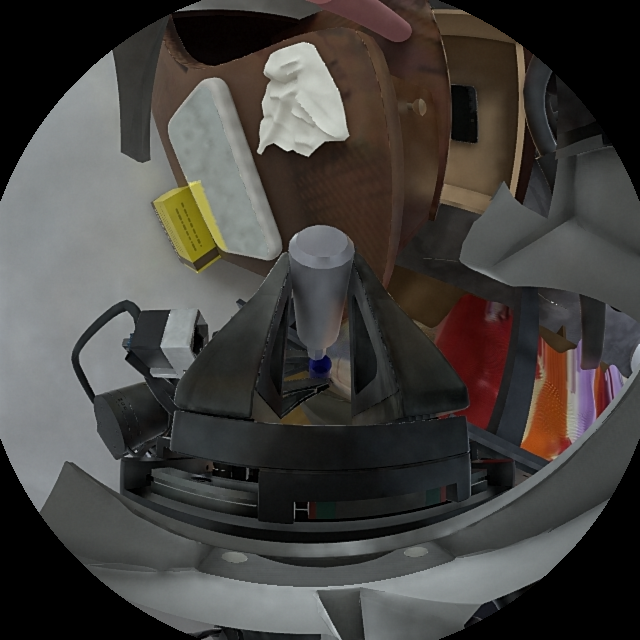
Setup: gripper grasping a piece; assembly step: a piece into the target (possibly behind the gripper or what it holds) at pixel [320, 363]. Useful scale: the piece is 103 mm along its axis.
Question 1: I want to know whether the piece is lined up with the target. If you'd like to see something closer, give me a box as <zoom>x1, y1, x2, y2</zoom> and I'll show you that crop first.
<zoom>250, 290, 350, 390</zoom>
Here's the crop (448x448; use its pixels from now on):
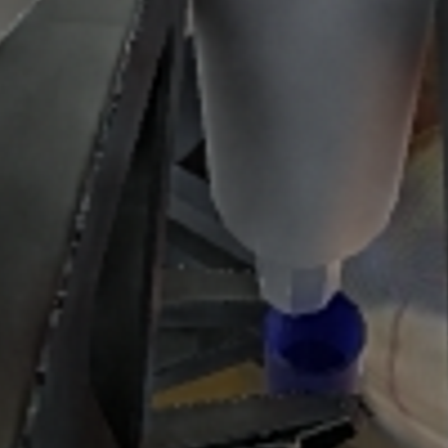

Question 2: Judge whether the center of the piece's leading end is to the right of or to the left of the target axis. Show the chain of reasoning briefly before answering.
Leading end at (297, 277), target at (315, 330)
Gap along the axis ≈ 11.2 mm
Pushed straight in, it lands at (296, 308)
Its miss has a component of 19.9 px to the left
Scale that way ≈ 5.75 px/mm
Offset = 19.9 / 5.75 = 3.5 mm
Answer: left

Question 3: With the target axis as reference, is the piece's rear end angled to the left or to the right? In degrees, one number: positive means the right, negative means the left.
0

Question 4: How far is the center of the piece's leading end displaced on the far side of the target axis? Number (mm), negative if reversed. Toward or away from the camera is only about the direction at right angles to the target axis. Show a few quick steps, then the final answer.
Leading end at (297, 277), target at (315, 330)
Gap along the axis ≈ 11.2 mm
Pushed straight in, it lands at (296, 308)
Its miss has a component of 21.2 px further from the camera
Scale that way ≈ 5.12 px/mm
Offset = 21.2 / 5.12 = 4.1 mm
Answer: 4.1

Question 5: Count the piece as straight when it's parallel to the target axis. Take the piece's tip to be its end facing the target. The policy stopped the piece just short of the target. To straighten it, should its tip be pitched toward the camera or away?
Its tip should be pitched toward the camera.
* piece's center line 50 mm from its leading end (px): (304, 112)
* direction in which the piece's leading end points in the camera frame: [-0.03, 0.53, 0.85]
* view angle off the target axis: 26°
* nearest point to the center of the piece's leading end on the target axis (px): (317, 301)
